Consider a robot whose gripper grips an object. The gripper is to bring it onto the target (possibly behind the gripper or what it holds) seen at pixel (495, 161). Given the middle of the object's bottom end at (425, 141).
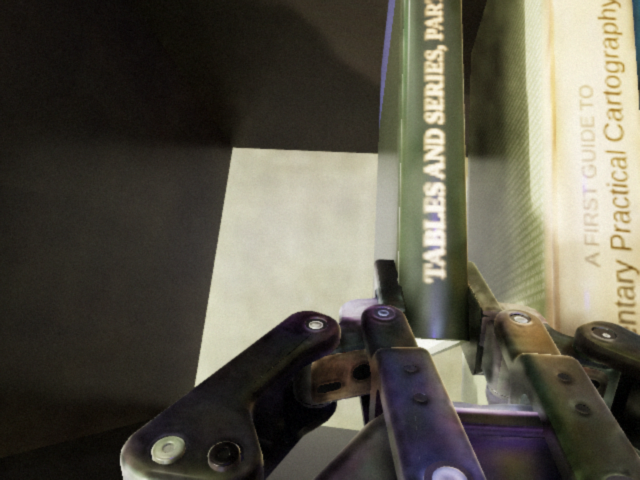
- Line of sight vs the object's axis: 82 degrees
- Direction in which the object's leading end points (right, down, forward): [1.00, 0.05, -0.07]
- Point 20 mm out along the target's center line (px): (454, 159)
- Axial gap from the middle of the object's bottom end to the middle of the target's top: 34 mm
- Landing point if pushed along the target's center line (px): (490, 144)
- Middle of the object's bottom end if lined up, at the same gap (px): (425, 158)
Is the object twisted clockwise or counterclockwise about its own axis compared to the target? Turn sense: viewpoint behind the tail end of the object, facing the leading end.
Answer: Counterclockwise
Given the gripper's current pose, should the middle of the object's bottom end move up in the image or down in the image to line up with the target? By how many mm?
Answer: Down, 9 mm
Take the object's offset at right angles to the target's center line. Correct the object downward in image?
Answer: Yes
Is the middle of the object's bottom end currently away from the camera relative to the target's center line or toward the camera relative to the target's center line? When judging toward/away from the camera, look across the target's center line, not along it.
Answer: Away
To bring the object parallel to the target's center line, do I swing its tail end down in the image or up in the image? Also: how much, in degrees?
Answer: 0 degrees
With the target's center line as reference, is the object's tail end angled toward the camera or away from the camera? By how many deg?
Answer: Toward, 4 degrees
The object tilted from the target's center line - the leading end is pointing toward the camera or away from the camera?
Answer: Away
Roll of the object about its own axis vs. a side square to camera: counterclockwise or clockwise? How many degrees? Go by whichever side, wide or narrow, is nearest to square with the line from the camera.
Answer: Counterclockwise, 30 degrees
